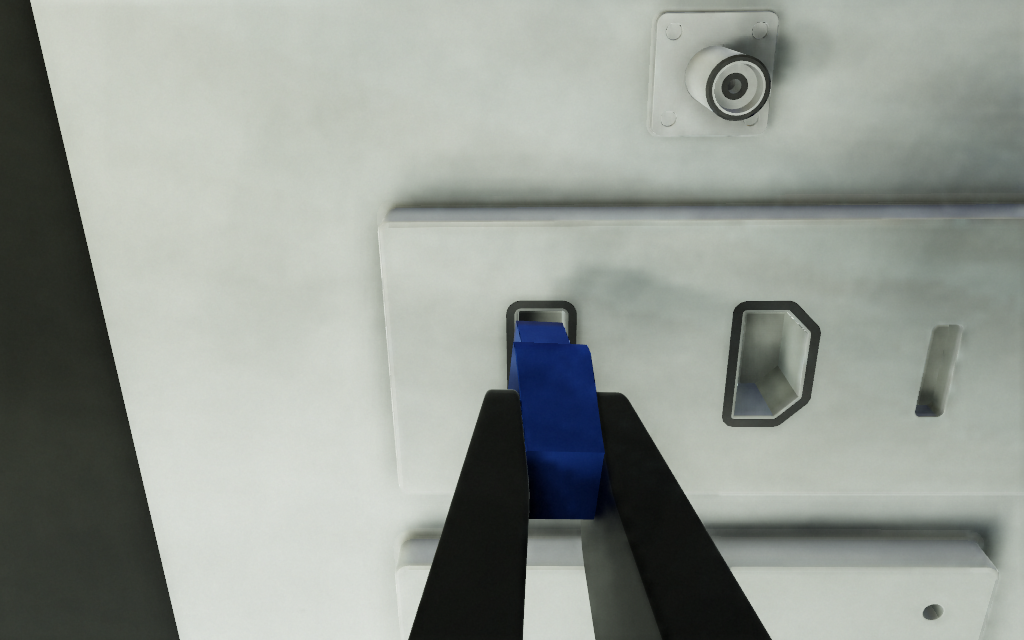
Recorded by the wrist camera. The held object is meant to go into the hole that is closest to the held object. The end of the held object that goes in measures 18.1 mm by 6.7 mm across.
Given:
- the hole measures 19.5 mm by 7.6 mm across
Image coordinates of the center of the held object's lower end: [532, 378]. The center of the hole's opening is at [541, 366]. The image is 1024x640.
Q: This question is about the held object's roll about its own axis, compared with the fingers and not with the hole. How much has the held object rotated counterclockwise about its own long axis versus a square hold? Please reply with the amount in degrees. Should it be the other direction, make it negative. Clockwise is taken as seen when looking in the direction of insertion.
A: -1
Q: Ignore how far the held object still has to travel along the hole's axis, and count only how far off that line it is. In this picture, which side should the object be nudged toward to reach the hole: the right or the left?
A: It should be nudged toward the right.
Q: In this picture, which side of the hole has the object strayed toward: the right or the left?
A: It has strayed toward the left.
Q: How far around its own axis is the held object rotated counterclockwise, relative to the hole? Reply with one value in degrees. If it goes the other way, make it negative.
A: -6
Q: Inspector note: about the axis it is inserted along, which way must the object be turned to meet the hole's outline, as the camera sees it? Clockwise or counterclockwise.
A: counterclockwise
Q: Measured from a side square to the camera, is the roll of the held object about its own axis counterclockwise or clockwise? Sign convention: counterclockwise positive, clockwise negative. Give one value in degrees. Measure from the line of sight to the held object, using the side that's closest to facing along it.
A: -19
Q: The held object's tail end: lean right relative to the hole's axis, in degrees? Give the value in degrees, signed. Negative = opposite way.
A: 7
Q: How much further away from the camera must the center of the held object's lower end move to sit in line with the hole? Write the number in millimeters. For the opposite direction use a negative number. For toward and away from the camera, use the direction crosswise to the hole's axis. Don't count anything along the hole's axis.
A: 4.9
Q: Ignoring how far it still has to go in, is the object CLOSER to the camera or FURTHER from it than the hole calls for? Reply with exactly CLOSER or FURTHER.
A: CLOSER
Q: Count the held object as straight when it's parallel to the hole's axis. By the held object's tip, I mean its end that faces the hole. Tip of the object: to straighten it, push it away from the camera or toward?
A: Away
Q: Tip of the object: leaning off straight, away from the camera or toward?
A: Toward
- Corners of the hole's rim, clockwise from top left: [517, 311], [565, 311], [563, 418], [518, 418]
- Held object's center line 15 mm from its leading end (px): [547, 435]
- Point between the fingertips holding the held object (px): [540, 409]
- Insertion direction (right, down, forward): [0.02, -0.39, 0.92]
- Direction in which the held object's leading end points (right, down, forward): [-0.11, -0.42, 0.90]
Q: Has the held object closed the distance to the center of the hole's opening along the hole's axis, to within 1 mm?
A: No
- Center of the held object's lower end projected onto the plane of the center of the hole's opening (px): [532, 339]
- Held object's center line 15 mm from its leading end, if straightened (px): [533, 432]
